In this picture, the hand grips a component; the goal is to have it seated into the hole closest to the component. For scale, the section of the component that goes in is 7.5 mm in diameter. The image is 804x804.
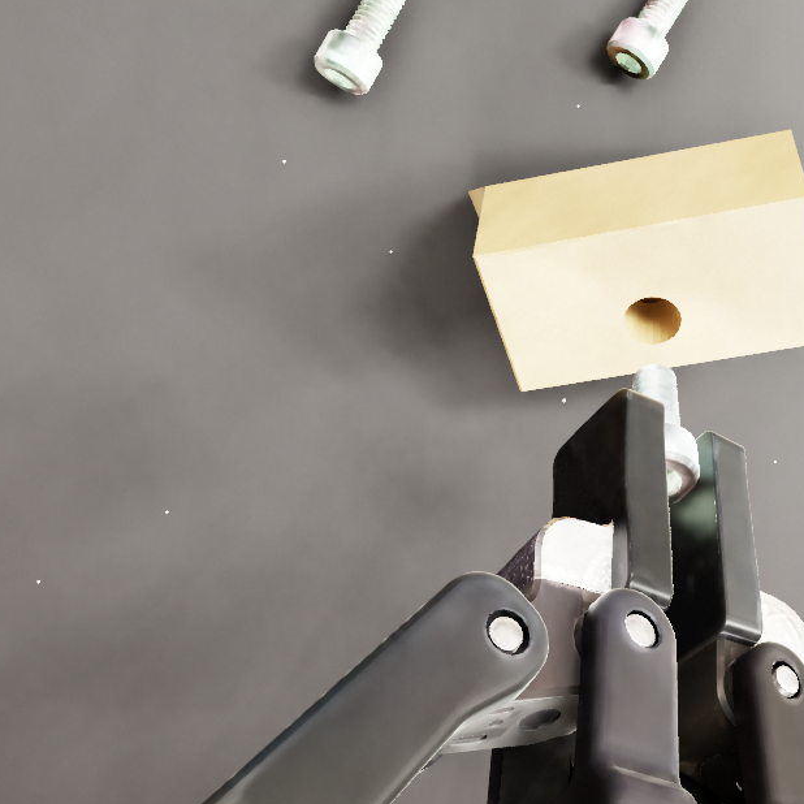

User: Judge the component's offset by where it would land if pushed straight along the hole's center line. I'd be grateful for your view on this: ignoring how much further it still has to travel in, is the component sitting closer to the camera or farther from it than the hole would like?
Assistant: closer

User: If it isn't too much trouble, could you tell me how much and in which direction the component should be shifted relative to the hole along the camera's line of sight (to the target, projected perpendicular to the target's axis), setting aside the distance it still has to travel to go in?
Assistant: 3 mm away from the camera
